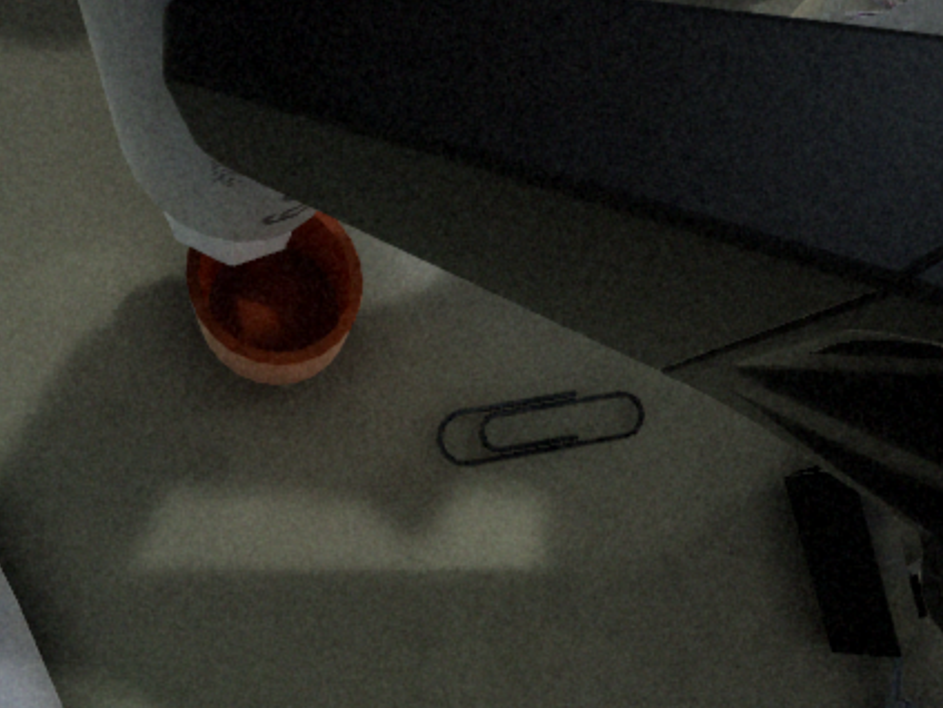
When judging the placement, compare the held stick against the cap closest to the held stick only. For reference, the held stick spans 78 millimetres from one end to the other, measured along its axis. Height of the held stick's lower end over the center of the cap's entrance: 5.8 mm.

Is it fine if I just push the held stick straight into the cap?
Not yet. Tilt the held stick's top 3 degrees to the left, pivoting on its lower end. Move the held stick 5.0 mm to the right and 8.1 mm toward the viewer. Then push it straight in.
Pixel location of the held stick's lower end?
(230, 190)
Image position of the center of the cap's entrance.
(276, 277)
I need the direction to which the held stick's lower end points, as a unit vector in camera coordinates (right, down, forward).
[-0.29, -0.07, 0.95]
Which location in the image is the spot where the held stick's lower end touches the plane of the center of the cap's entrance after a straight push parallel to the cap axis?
(232, 208)
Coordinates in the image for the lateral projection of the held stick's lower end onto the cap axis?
(277, 264)
